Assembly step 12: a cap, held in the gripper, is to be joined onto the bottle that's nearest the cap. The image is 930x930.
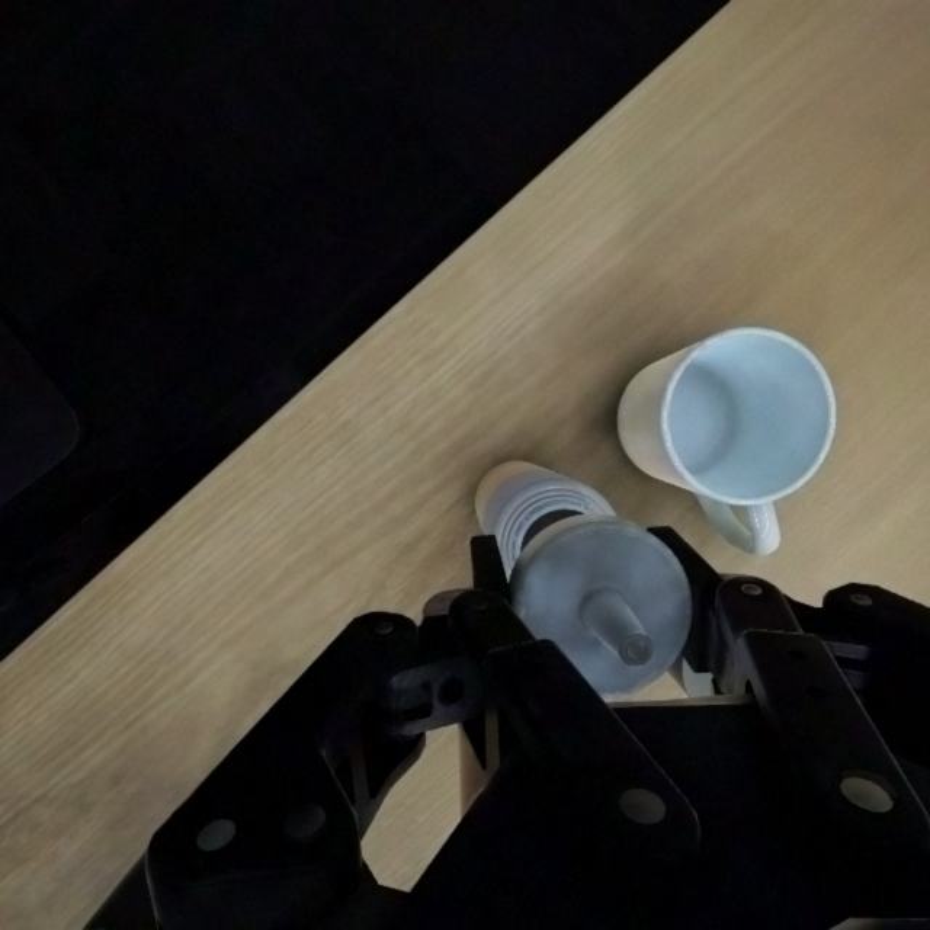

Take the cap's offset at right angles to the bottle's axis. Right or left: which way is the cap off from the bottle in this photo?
It's off to the left.

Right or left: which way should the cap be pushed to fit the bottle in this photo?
It should be pushed to the right.

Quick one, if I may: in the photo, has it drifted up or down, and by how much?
Up, 2.7 mm

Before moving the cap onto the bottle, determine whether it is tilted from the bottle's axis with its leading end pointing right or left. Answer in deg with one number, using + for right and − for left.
-0.3
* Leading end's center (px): (592, 598)
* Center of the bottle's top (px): (564, 552)
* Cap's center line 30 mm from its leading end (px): (631, 642)
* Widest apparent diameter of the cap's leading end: 171 px
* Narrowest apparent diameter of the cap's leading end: 166 px
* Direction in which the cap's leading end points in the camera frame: [-0.03, -0.06, 1.00]
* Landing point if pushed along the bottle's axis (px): (546, 545)
